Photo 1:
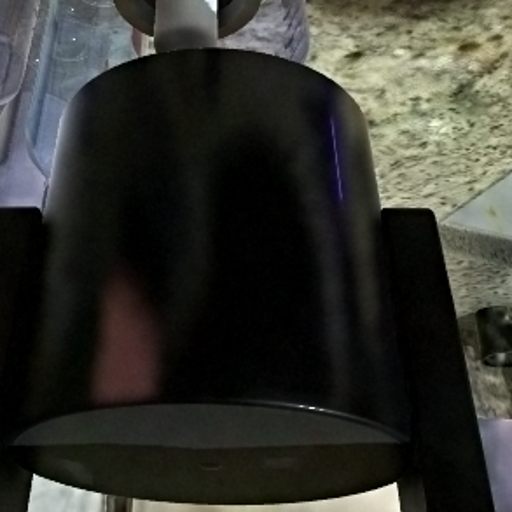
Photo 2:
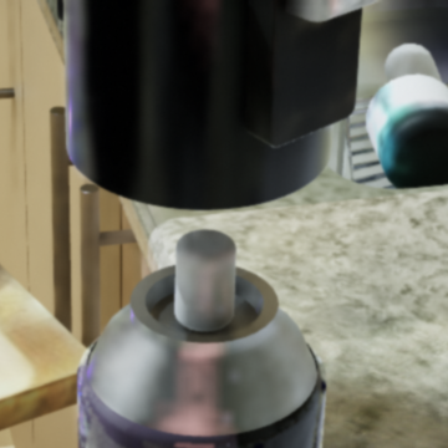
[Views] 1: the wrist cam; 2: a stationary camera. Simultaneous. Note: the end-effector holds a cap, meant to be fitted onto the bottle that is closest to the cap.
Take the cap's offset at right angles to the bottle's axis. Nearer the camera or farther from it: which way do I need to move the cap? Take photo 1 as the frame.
Nearer the camera.
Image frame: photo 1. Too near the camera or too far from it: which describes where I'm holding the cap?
Too far from it.
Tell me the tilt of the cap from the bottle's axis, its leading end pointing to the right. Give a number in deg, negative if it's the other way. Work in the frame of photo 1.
0
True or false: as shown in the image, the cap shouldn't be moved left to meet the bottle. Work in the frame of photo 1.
False
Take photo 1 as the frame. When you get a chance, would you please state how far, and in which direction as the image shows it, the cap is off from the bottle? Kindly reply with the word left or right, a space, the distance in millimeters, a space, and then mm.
right 4.9 mm
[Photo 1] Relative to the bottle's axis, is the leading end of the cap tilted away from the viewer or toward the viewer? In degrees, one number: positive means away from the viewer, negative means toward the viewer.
1
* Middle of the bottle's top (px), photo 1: (185, 49)
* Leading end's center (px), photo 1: (212, 145)
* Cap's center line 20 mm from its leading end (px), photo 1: (211, 260)
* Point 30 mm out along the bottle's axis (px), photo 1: (181, 197)
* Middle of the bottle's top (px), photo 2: (206, 241)
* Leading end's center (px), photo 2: (199, 142)
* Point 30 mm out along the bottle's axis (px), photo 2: (209, 106)
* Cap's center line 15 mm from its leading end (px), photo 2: (200, 73)
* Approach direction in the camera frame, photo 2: [-0.06, 0.85, 0.52]
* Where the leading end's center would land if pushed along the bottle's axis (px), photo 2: (197, 229)
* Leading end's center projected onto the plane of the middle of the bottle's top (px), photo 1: (211, 55)
